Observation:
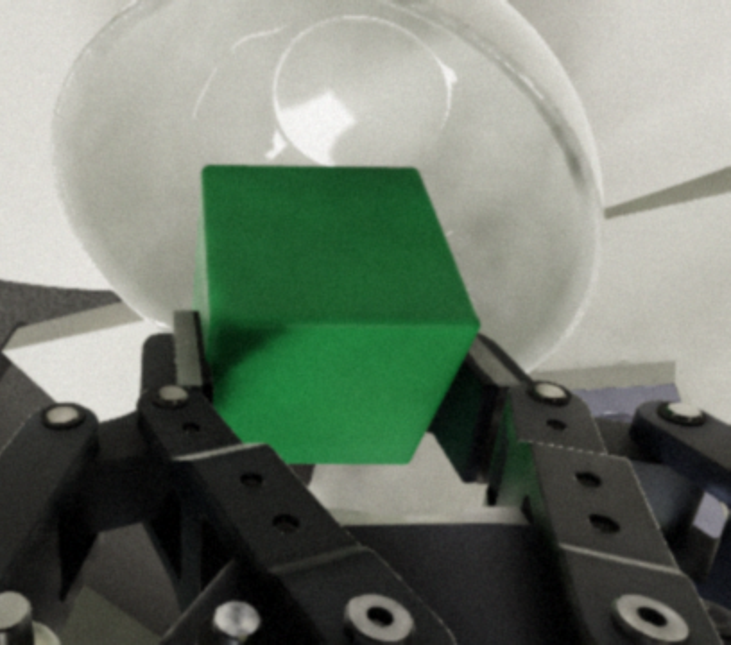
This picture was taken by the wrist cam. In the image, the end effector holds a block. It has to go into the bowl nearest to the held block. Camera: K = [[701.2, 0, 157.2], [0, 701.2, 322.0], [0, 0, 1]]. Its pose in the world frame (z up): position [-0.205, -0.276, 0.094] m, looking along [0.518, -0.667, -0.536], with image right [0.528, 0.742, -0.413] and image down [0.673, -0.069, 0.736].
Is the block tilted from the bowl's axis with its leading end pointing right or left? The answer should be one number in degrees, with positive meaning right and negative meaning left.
-23

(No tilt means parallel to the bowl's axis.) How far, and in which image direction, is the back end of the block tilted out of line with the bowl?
23° to the right

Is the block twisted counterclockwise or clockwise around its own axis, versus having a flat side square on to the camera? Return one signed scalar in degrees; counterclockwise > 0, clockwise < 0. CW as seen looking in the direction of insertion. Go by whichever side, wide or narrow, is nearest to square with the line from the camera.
-16

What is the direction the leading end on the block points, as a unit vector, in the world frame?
[-0.15, -0.39, -0.91]

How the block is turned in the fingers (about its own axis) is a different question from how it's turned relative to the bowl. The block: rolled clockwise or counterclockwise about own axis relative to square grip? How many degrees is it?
clockwise, 1°

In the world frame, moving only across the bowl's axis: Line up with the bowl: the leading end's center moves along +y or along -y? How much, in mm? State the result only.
-y, 12.1 mm

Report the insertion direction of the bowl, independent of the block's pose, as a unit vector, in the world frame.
[0.00, 0.00, -1.00]

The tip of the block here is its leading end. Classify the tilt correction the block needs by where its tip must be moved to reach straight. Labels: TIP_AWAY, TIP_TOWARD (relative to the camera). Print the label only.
TIP_TOWARD

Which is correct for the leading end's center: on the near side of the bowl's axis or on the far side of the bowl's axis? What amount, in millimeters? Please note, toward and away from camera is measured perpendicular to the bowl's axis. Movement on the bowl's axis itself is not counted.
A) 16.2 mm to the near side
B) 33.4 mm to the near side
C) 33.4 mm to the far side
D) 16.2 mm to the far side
A

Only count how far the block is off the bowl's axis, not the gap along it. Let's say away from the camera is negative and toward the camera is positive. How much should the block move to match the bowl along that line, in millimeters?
-16.2 mm
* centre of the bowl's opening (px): (289, 243)
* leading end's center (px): (293, 244)
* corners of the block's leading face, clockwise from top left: (201, 161), (419, 163), (369, 312), (191, 310)
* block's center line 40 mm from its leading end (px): (316, 367)
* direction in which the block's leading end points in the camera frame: [0.01, -0.74, 0.67]
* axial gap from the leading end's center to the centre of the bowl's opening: 14.8 mm
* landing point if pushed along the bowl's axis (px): (311, 206)
